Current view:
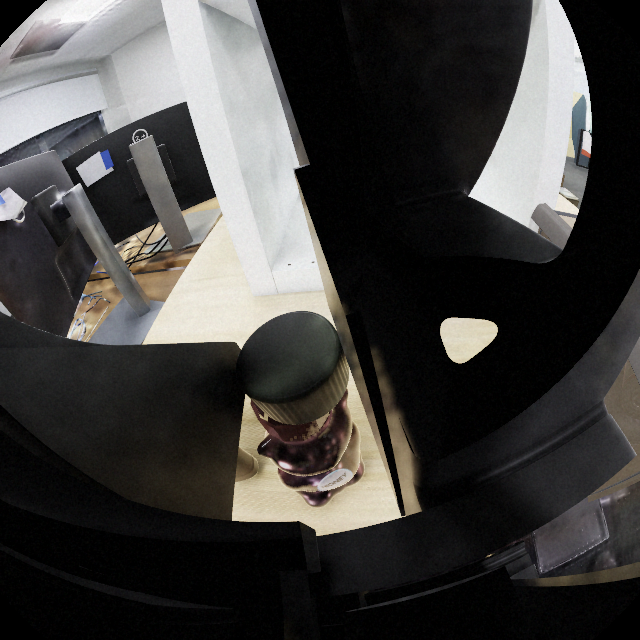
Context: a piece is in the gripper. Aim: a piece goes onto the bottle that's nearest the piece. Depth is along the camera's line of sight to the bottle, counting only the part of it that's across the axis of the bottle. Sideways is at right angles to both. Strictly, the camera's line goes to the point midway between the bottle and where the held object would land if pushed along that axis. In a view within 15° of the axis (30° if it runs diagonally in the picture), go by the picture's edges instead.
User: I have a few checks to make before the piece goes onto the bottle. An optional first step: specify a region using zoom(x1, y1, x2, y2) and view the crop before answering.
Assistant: zoom(180, 270, 420, 510)
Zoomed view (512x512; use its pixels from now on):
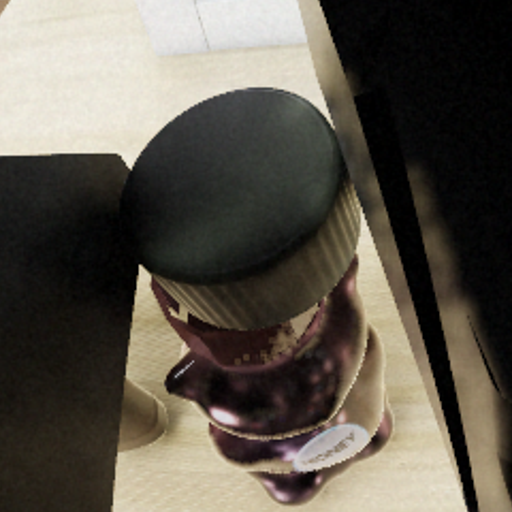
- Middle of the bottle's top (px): (227, 263)
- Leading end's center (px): (257, 230)
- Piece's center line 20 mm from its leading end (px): (219, 172)
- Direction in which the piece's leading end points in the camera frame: [0.25, 0.60, 0.76]
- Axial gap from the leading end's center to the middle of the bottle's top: 14.2 mm
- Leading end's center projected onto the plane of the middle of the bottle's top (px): (272, 268)
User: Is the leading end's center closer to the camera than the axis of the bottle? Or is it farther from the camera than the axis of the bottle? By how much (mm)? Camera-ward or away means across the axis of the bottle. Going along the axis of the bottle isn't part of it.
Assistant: Closer, 5.0 mm
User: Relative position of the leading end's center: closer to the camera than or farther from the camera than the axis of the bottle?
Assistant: Closer
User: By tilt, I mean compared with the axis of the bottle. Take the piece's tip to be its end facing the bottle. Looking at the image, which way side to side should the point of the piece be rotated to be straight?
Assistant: Left
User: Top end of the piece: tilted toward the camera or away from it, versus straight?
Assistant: Toward
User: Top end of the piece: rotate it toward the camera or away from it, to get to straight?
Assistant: Away
